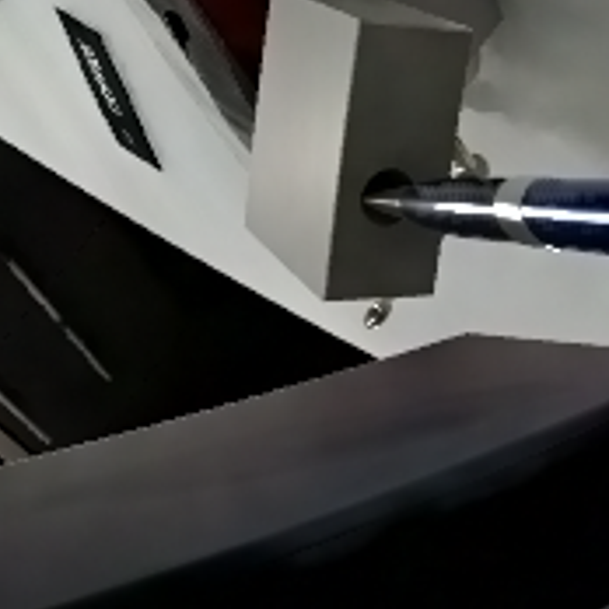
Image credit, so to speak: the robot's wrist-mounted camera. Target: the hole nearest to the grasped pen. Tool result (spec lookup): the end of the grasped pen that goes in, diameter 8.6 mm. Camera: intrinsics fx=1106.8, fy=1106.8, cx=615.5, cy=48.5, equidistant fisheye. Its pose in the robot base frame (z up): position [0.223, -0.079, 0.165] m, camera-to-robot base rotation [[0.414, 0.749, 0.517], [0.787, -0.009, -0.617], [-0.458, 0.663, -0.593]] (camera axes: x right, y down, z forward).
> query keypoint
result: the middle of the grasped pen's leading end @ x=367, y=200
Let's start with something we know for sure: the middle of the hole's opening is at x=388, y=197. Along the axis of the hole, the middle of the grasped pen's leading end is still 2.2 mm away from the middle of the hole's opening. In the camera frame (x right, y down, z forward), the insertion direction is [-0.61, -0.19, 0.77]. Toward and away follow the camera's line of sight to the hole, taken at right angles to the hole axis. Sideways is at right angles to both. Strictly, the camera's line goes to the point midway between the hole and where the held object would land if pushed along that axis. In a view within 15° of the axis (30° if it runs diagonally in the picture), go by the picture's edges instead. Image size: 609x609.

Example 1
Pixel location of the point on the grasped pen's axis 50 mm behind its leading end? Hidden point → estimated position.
x=541, y=211
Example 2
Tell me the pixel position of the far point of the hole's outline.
x=408, y=211
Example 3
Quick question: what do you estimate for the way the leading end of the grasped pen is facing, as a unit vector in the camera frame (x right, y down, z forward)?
[-0.69, 0.07, 0.72]
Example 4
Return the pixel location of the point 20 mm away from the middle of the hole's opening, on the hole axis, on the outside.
x=440, y=232
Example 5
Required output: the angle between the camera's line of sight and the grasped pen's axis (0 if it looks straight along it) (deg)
31°
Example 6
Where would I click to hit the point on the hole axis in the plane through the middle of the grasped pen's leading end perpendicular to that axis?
x=393, y=201
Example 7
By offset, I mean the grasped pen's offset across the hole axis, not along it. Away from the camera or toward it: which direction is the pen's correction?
Away from the camera.
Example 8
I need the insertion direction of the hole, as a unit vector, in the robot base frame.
[0.00, -0.95, -0.30]
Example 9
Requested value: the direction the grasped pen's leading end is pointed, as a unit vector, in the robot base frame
[0.14, -0.99, -0.06]
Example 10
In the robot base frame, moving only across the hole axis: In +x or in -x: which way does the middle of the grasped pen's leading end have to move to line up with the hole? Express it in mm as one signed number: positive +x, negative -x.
4.0
